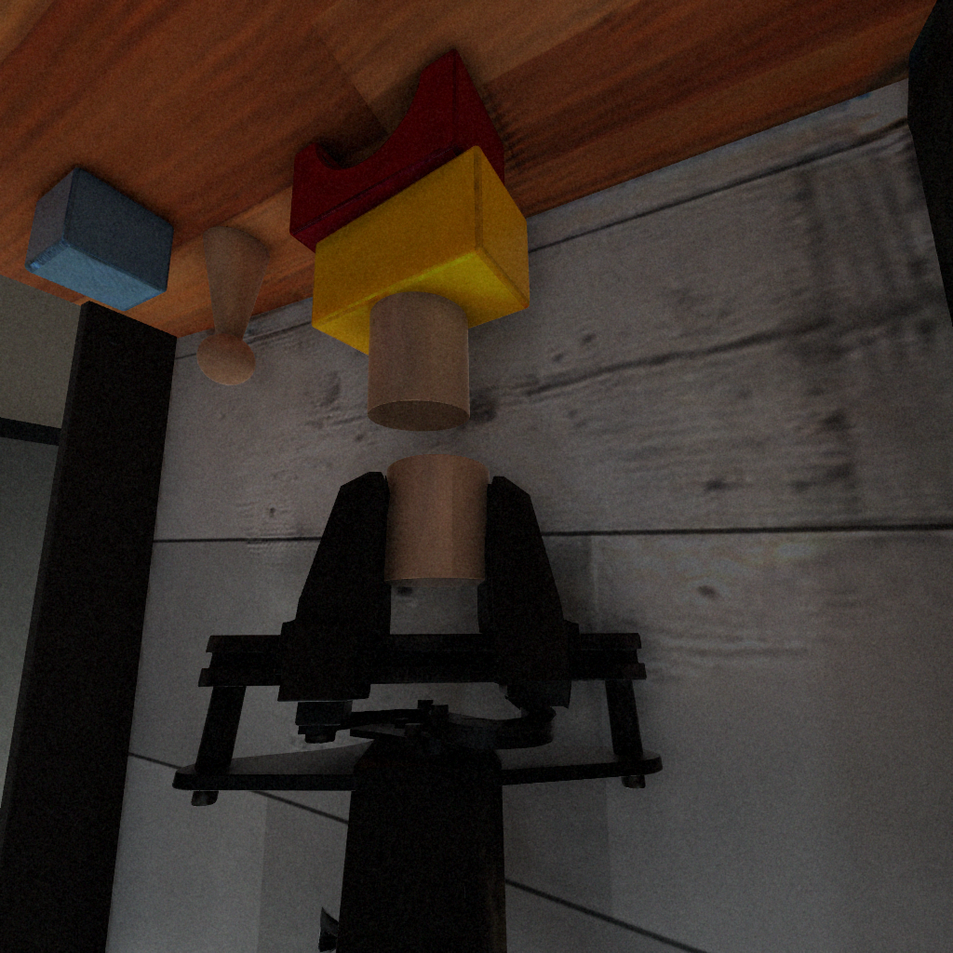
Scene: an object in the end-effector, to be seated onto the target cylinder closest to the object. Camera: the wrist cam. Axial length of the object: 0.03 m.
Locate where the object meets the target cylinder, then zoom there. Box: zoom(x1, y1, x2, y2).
zoom(270, 380, 560, 670)
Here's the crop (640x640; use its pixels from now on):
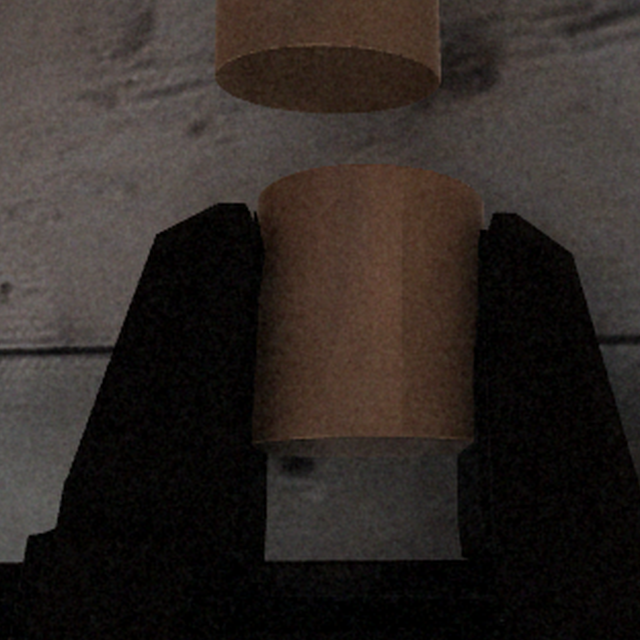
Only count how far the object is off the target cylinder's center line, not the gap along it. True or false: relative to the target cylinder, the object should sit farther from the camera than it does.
False
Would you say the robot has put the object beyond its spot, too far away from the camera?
Yes
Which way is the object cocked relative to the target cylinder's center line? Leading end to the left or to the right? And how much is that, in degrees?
1 deg right
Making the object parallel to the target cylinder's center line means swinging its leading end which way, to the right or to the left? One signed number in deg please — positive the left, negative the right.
1
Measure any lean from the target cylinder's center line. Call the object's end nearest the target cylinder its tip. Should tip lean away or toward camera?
toward
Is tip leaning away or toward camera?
away
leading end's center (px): [371, 205]
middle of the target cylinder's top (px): [329, 85]
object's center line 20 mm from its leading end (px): [369, 361]
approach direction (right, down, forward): [-0.01, -0.99, 0.16]
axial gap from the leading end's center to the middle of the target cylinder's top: 0.0153 m
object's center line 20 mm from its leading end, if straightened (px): [371, 363]
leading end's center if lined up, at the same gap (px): [327, 202]
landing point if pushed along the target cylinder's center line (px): [372, 91]
